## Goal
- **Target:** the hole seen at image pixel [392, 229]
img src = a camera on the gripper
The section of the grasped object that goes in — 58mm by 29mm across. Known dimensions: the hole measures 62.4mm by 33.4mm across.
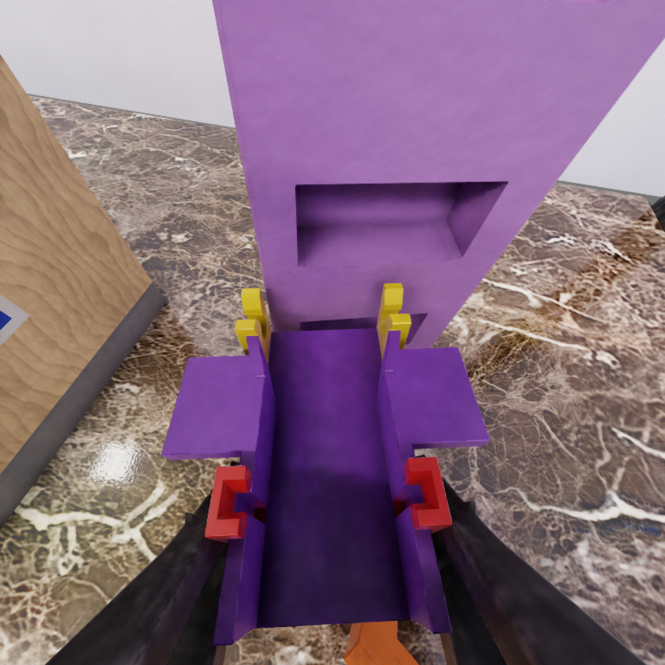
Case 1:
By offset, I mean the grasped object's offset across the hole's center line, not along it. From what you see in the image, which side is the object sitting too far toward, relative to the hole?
The left
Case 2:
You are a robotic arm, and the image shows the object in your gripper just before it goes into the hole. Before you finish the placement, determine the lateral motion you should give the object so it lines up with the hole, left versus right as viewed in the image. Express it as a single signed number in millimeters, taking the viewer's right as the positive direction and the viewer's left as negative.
+30.2 mm
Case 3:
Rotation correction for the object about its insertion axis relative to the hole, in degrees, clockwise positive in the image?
+4
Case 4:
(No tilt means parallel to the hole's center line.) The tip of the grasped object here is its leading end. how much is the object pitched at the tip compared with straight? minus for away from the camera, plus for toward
-9°
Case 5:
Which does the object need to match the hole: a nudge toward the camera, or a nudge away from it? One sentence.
It needs a nudge toward the camera.
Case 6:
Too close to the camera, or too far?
Too far.
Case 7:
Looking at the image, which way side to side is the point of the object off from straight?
Right
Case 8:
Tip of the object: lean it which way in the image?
Left
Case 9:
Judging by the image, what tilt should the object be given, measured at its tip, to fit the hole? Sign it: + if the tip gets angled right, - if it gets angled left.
-3°
